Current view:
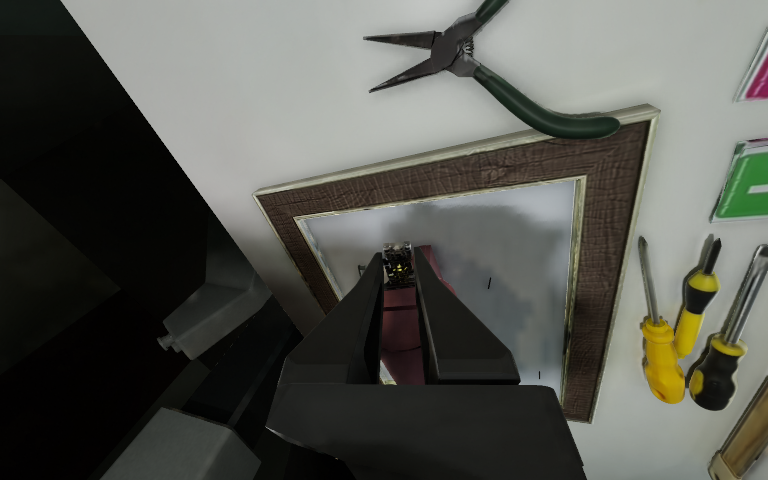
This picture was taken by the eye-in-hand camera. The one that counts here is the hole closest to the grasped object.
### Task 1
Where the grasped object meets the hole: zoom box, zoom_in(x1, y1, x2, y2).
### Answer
zoom_in(340, 210, 480, 350)
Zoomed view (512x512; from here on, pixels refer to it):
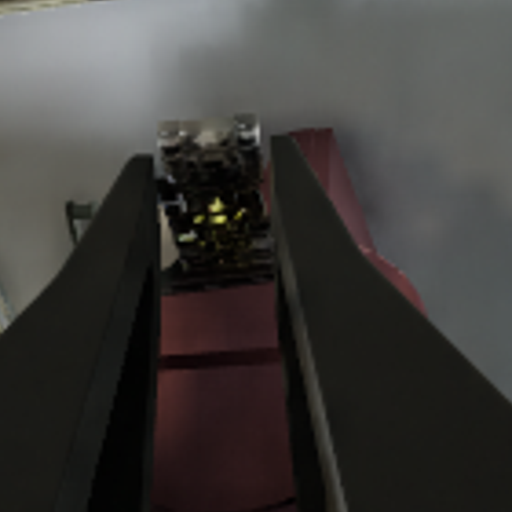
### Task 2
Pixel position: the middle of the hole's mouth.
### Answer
(248, 357)
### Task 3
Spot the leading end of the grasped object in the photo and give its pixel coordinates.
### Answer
(239, 280)
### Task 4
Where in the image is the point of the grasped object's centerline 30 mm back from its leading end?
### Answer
(198, 164)
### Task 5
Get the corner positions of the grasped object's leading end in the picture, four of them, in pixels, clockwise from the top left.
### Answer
(144, 285), (338, 260), (340, 275), (144, 300)
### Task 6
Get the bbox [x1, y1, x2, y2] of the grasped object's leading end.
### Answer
[144, 260, 340, 300]
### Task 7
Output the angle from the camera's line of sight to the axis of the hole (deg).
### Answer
47 degrees
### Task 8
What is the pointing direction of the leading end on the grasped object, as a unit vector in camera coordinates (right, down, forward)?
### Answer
[0.24, 0.66, 0.71]
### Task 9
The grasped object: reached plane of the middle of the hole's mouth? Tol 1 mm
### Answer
no
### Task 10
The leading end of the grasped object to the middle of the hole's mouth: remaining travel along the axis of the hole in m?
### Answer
0.0115 m
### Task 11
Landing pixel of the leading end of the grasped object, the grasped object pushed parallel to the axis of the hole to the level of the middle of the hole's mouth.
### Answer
(262, 330)
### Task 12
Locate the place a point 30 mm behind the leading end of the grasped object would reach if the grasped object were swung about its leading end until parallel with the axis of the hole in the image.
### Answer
(171, 133)
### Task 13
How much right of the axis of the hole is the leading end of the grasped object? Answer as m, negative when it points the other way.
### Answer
0.0038
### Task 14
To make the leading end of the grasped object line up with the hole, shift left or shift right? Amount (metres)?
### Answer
left, 0.0038 m
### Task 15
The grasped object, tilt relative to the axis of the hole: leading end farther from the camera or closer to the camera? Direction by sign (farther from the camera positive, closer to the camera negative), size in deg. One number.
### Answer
17
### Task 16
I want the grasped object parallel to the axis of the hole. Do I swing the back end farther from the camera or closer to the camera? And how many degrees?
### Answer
farther, 17 degrees
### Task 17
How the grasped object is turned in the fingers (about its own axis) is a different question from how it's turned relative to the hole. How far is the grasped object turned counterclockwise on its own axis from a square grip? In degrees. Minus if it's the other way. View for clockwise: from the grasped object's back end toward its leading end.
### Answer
1
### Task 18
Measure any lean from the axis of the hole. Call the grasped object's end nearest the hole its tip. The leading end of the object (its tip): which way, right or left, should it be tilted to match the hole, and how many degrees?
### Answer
Right, 3°
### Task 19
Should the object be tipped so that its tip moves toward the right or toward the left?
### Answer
Its tip should move toward the right.
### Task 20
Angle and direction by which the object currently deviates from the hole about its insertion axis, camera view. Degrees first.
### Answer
10° counterclockwise
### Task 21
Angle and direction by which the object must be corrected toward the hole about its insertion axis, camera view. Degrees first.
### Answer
10° clockwise
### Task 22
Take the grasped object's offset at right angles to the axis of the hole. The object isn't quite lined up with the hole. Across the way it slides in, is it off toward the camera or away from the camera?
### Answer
away
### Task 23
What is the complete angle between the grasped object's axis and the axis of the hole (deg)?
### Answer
18 degrees
